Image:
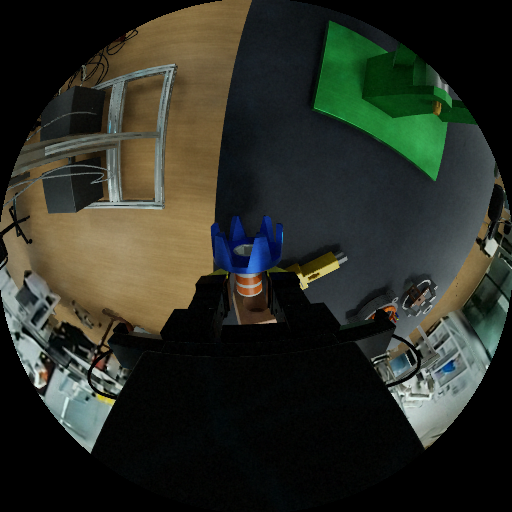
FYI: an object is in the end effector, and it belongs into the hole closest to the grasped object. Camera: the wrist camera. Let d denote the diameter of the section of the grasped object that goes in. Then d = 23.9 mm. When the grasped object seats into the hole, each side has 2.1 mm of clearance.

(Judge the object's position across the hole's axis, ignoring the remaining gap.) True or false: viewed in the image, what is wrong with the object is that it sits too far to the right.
False
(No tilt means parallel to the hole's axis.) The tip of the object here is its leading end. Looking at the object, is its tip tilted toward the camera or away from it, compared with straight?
toward
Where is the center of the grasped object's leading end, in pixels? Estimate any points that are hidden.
(249, 288)
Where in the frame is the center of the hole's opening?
(256, 301)
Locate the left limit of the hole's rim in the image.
(243, 301)
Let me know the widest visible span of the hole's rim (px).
28 px
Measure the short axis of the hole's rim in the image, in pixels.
21 px
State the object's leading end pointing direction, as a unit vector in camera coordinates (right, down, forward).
[0.02, 0.89, 0.46]
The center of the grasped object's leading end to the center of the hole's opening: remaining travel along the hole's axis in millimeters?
17.1 mm
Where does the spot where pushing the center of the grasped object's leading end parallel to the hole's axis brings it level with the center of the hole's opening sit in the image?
(250, 300)
